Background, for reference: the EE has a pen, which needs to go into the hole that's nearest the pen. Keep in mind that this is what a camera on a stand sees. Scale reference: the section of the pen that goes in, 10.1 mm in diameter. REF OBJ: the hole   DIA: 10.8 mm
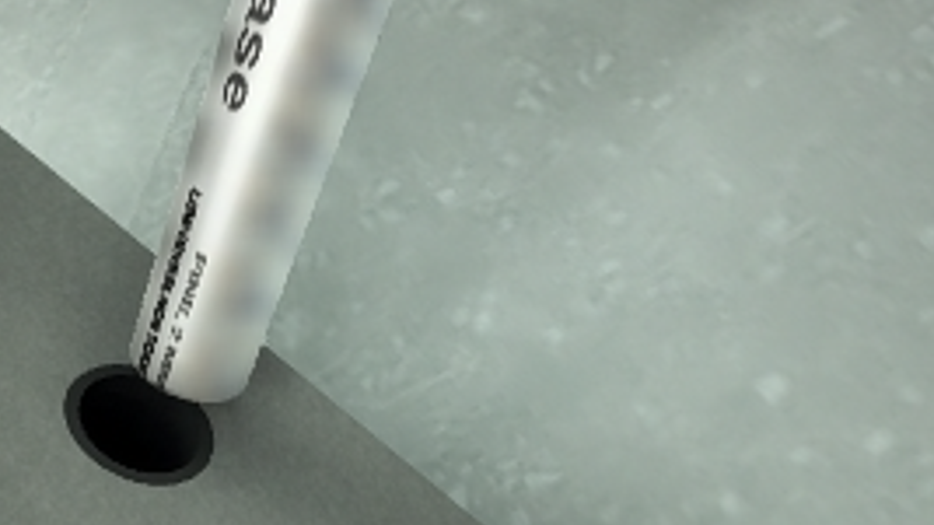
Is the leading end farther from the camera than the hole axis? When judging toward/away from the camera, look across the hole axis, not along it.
Yes
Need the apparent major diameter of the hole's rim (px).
129
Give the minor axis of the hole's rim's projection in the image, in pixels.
89
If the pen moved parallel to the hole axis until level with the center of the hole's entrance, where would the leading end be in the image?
(168, 406)
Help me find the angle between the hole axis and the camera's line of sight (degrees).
46
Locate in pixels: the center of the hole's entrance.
(141, 422)
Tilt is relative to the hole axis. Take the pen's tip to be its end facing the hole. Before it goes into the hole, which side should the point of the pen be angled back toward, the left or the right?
It should be angled back toward the left.
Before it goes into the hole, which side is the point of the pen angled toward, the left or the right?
It's angled toward the right.
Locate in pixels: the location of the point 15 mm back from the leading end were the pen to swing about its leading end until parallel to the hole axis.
(258, 232)
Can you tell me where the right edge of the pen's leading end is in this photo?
(243, 393)
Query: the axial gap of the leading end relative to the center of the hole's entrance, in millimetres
4.4
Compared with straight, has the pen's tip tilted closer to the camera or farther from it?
Closer to the camera.
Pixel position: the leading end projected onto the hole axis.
(158, 387)
